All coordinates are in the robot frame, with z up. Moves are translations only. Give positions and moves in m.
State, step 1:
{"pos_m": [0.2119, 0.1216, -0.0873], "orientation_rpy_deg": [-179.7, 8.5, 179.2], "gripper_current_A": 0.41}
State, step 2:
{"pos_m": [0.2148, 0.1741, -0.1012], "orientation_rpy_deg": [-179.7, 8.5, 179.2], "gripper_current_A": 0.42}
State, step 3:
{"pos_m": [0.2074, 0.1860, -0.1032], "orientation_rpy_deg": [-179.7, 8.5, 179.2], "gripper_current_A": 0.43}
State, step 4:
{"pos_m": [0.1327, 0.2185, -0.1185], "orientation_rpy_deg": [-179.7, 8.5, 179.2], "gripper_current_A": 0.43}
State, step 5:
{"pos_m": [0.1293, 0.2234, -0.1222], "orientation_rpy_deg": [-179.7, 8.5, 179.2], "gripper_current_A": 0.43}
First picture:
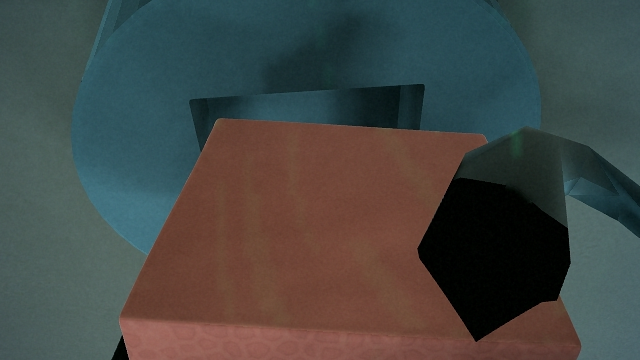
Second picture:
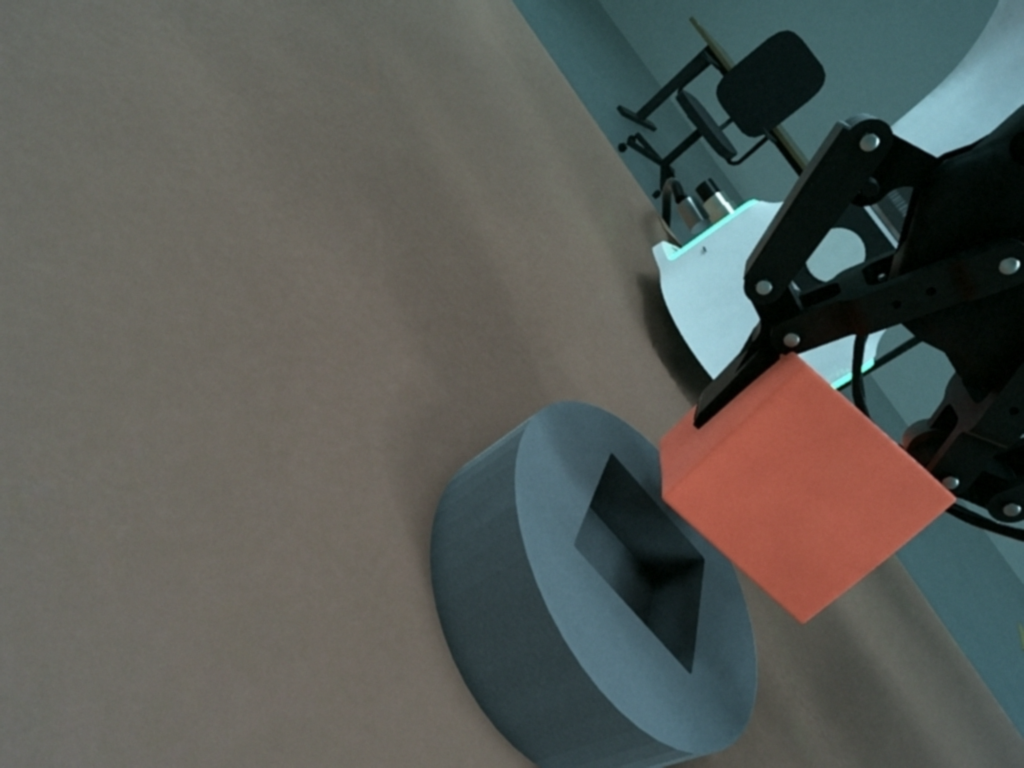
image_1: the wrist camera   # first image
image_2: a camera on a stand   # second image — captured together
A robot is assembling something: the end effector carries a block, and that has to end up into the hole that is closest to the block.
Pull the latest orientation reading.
[-179.7, 8.5, 179.2]
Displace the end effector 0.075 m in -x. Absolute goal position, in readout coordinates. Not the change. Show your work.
Now at [0.1293, 0.2234, -0.1222]
Move by [-0.0750, 0.0000, 0.0000]
x: 0.1293 - 0.0750 = 0.0543
y: 0.2234 + 0.0000 = 0.2234
z: -0.1222 + 0.0000 = -0.1222
Answer: [0.0543, 0.2234, -0.1222]
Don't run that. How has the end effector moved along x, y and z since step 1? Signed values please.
[-0.0826, 0.1018, -0.0349]
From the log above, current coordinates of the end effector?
[0.1293, 0.2234, -0.1222]
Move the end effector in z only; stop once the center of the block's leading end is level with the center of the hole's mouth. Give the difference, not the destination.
[0.0000, 0.0000, -0.0280]
